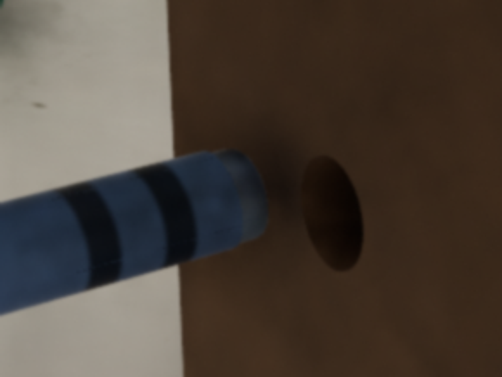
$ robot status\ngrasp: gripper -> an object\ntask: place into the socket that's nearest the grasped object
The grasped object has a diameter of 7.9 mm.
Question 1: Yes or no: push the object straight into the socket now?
No. Swing the object's back end 4 deg toward the top of the picture, pivoting on its leading end. Shift the object 0.30 cm toward the bottom of the picture and 0.71 cm to the near side. Then guide it straight in.
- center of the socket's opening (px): (331, 213)
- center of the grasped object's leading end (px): (247, 192)
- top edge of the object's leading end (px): (233, 146)
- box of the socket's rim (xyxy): [301, 155, 363, 271]
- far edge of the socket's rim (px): (303, 219)
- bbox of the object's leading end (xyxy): [222, 146, 272, 237]
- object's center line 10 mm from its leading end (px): (122, 225)
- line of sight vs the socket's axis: 63 deg
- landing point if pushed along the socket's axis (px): (281, 185)
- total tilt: 4 deg
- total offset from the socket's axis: 0.77 cm
